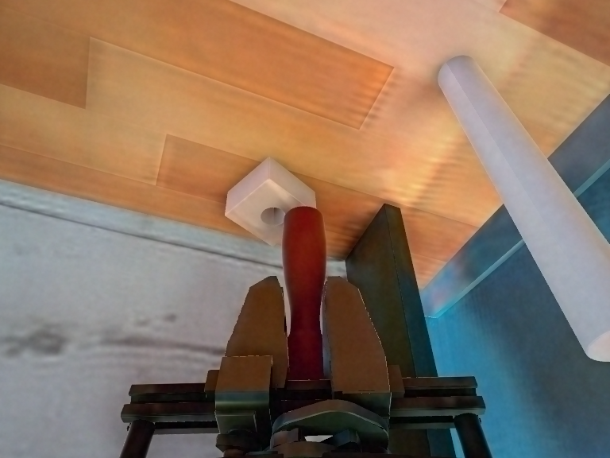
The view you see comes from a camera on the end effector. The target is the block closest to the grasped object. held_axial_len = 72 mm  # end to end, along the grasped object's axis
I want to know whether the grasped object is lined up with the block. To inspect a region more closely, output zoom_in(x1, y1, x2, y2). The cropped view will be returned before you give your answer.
zoom_in(220, 110, 470, 360)
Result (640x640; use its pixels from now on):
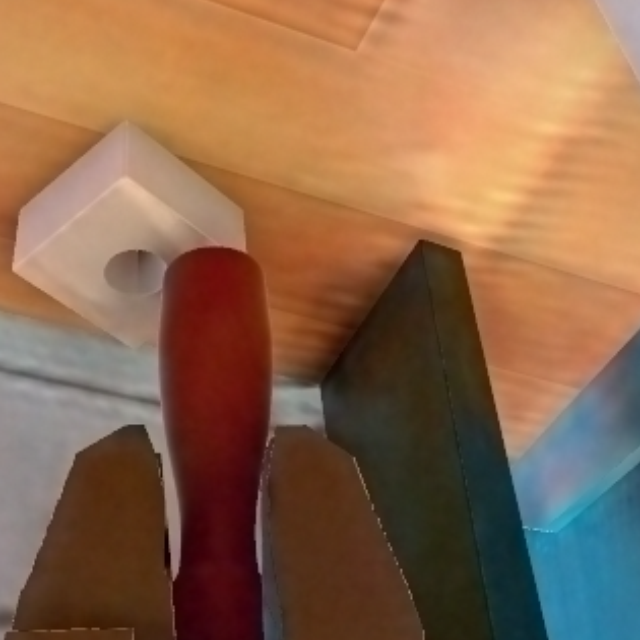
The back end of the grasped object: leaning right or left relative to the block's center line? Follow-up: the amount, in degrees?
1° left
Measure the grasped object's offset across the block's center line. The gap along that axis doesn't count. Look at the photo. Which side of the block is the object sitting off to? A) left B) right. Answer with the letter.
B
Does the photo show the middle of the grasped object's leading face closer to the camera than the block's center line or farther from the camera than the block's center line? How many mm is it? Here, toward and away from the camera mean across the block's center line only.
4 mm closer
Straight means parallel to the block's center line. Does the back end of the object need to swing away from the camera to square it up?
No
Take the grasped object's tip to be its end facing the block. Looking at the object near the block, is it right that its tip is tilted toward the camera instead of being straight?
Yes
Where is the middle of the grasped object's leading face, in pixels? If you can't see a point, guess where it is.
(214, 278)
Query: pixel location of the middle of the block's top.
(130, 271)
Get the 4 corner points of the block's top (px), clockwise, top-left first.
(9, 271), (125, 176), (250, 270), (135, 352)
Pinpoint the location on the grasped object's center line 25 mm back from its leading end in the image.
(216, 403)
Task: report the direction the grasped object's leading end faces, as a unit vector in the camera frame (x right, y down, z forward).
[-0.01, -0.79, 0.62]
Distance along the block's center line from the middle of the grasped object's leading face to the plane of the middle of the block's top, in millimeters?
7 mm
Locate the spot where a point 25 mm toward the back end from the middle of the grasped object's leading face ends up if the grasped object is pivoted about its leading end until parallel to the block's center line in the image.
(220, 391)
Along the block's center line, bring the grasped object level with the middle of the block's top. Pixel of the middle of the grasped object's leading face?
(212, 251)
